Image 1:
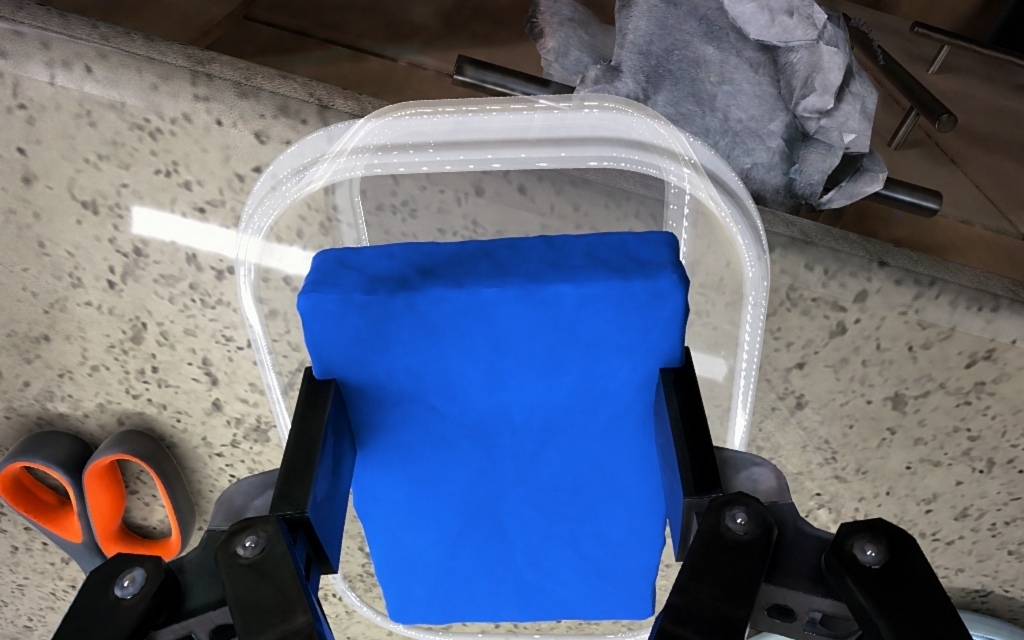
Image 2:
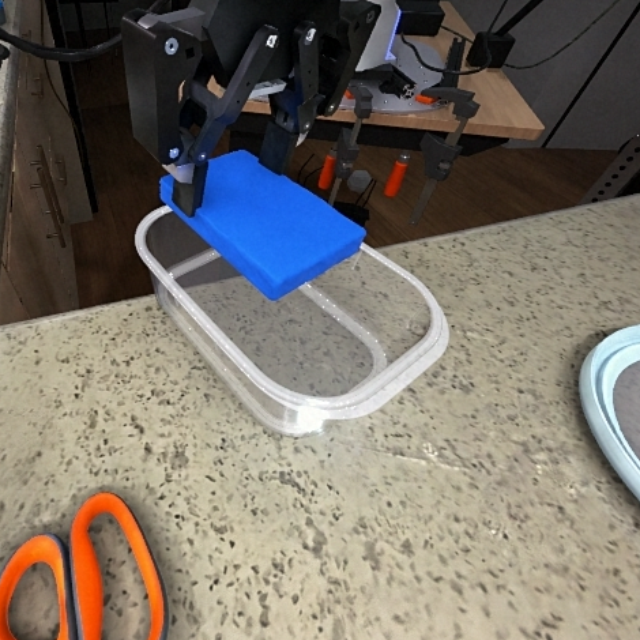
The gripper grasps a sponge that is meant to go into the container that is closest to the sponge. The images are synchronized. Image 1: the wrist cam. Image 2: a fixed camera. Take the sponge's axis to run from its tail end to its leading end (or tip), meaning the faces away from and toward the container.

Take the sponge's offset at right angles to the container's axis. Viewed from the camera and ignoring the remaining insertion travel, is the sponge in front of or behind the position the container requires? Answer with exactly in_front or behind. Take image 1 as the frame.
in_front

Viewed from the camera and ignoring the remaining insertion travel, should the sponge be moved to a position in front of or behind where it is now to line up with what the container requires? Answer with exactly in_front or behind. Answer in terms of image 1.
behind

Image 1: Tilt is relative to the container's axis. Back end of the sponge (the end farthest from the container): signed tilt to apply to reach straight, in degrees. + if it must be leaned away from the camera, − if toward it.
-1.9°

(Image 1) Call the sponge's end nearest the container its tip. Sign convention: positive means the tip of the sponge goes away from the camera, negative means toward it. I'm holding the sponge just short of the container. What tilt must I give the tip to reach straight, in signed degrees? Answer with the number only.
1.9

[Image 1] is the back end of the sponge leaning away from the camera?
yes
